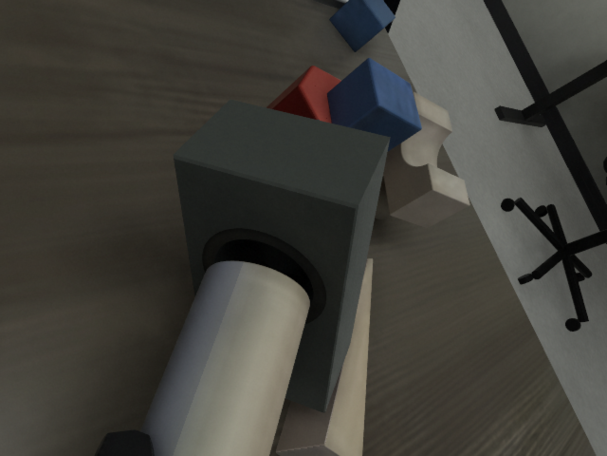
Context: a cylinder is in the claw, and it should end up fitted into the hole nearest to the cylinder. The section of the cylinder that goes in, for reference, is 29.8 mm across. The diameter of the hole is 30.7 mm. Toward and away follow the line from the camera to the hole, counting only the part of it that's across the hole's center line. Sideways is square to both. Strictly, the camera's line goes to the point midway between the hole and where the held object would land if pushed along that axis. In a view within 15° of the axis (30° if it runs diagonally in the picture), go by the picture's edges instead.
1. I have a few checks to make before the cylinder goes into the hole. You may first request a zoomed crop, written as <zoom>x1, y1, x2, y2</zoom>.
<zoom>30, 96, 390, 456</zoom>
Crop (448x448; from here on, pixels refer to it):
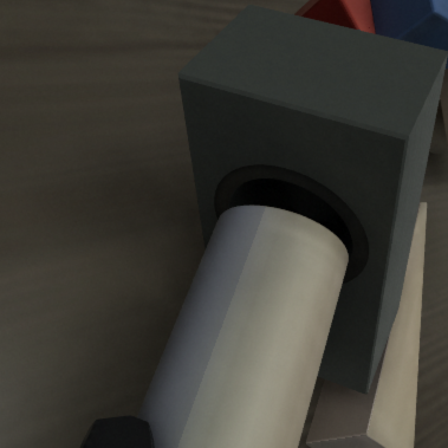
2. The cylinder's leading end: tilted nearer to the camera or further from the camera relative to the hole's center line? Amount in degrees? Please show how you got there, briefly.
If it were straight, the cylinder would be seen about 54° from end-on
It's seen about 66° from end-on
Its rear end leans 66 - 54 = 12° further from the camera, so its leading end points nearer to the camera
=> nearer, 12 degrees
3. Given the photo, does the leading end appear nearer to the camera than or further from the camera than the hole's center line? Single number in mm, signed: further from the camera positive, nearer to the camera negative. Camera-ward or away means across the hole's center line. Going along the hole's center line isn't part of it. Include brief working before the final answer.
Leading end at [284, 239], hole at [289, 230]
Gap along the axis ≈ 4.6 mm
Pushed straight in, it lands at [292, 224]
Its miss has a component of 7.0 px nearer to the camera
Scale that way ≈ 2.7 px/mm
Offset = 7.0 / 2.7 = 2.6 mm
=> -2.6
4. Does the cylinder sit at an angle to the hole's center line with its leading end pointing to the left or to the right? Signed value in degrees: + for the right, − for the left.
-11
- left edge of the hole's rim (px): [230, 195]
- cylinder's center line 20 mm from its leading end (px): [254, 325]
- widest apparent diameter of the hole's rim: 135 px
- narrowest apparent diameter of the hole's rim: 82 px
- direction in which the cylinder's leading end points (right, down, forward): [0.25, -0.81, 0.53]
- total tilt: 16 degrees
